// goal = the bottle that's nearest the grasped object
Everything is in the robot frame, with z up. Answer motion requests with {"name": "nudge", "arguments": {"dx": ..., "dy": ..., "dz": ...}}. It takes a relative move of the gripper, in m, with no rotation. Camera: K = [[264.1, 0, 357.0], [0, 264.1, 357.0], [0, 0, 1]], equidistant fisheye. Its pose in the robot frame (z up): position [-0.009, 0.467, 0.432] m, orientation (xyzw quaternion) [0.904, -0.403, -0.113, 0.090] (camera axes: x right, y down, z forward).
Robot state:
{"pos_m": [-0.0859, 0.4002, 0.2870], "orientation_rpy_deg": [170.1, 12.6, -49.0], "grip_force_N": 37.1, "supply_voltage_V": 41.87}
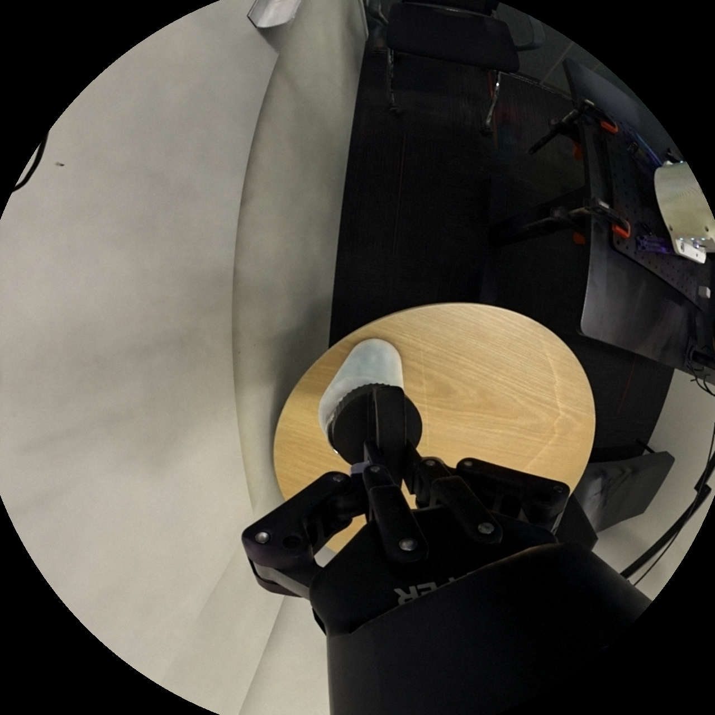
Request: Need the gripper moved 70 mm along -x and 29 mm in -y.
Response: {"name": "nudge", "arguments": {"dx": -0.0700, "dy": -0.0290, "dz": 0.0000}}
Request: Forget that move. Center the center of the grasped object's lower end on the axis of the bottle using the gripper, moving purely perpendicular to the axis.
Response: {"name": "nudge", "arguments": {"dx": -0.0273, "dy": -0.0019, "dz": 0.0000}}
